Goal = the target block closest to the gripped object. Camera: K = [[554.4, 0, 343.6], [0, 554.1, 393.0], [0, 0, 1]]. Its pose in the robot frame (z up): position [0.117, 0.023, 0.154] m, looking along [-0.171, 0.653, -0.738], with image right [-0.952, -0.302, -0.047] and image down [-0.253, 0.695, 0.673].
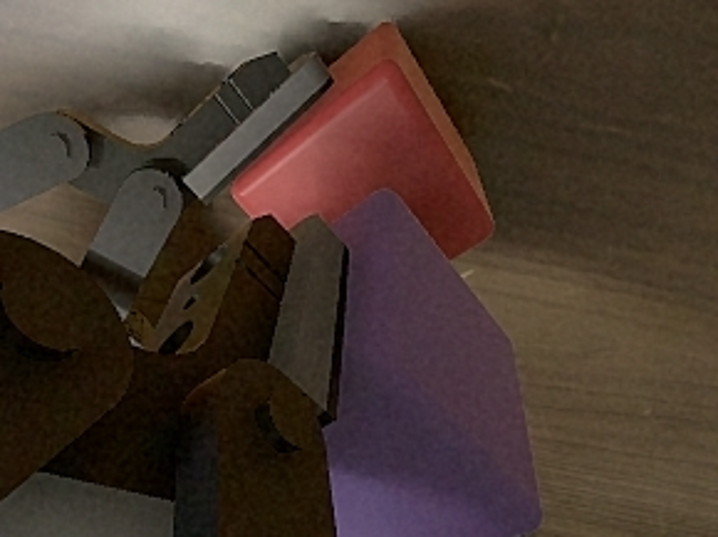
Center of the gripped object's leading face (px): [366, 323]
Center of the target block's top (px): [365, 215]
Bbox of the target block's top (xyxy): [228, 60, 498, 325]
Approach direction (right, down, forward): [0.05, -0.67, 0.74]
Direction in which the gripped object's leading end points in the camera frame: [0.09, -0.71, 0.69]
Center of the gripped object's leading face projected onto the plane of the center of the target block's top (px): [368, 264]
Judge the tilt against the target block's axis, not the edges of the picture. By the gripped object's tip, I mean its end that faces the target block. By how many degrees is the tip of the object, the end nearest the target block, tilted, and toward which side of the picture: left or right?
3° to the right
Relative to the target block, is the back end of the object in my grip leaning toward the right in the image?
No
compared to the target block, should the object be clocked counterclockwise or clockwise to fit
clockwise
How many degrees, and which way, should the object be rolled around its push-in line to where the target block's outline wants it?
2° clockwise.
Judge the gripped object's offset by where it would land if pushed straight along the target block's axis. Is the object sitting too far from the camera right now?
Yes
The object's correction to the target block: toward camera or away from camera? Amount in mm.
Toward camera, 12 mm.
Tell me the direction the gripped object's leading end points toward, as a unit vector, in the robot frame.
[-0.03, -0.07, -1.00]
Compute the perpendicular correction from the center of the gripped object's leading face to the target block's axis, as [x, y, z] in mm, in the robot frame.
[4.4, -10.7, 0.0]
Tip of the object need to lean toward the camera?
No
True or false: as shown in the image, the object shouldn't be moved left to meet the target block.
False
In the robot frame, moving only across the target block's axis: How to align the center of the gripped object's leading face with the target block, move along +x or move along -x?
+x
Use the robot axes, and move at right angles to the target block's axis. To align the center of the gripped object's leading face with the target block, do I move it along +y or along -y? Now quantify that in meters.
0.011 m -y
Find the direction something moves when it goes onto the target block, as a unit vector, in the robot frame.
[0.00, 0.00, -1.00]
